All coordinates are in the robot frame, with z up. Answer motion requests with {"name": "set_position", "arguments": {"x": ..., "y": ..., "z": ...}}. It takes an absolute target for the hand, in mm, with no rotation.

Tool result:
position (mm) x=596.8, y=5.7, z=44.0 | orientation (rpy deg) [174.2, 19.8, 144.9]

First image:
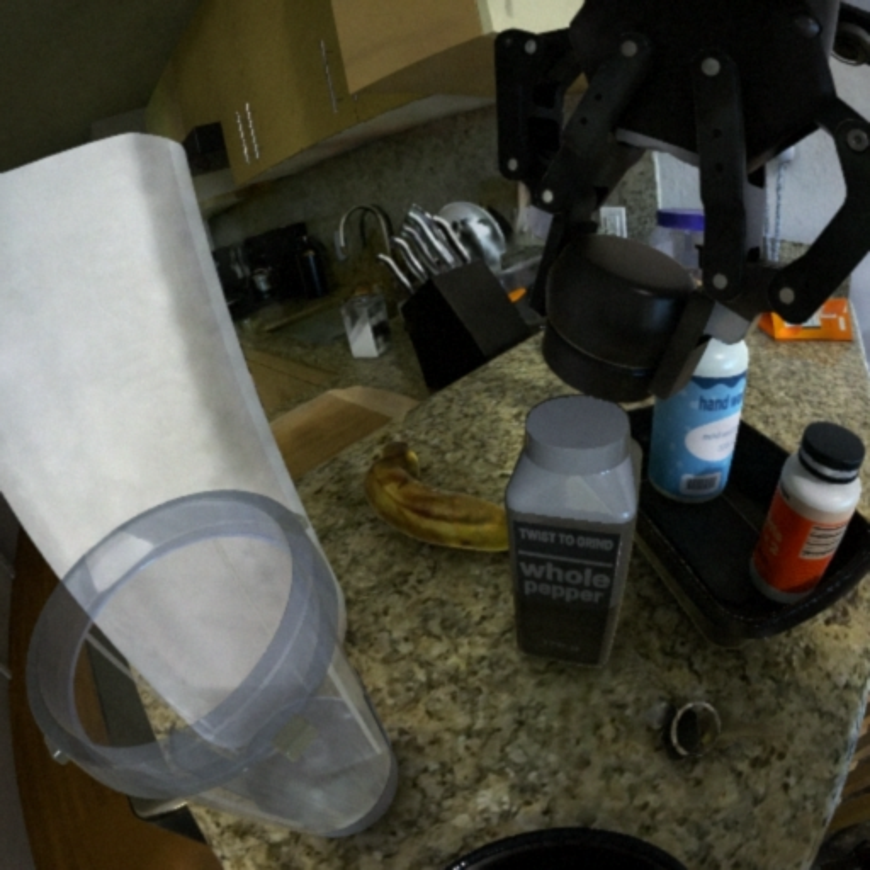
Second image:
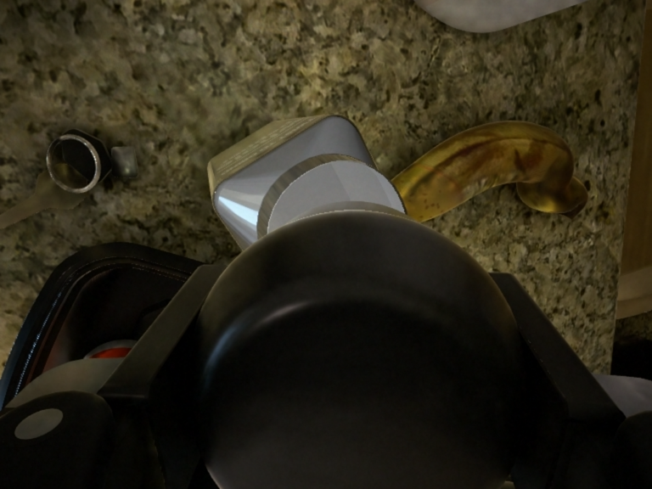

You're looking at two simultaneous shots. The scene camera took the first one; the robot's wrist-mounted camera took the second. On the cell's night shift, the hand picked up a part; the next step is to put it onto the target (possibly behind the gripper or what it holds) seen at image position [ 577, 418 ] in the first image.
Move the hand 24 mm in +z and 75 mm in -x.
{"name": "set_position", "arguments": {"x": 521.8, "y": 5.7, "z": 68.0}}
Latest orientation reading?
[174.2, 19.8, 144.9]
